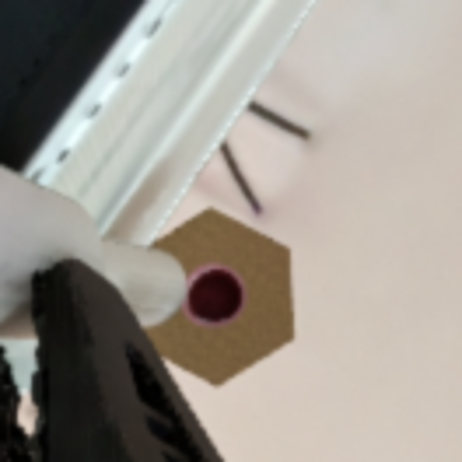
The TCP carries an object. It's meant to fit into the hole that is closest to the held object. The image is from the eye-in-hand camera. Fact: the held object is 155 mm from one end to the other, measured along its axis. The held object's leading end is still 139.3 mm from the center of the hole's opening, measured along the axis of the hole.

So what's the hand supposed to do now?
Tilt the object's tail end 14 degrees right and 5 degrees toward the bottom of the picture, pivoting on its leading end. Shift the object 7 mm right and 2 mm toward the bottom of the picture. Then guide it straight in.
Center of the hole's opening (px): [213, 296]
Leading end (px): [147, 287]
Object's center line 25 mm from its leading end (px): [98, 275]
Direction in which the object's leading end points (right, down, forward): [0.36, 0.17, 0.92]
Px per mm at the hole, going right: 2.9
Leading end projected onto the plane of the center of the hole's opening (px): [193, 290]
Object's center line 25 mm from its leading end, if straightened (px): [131, 286]
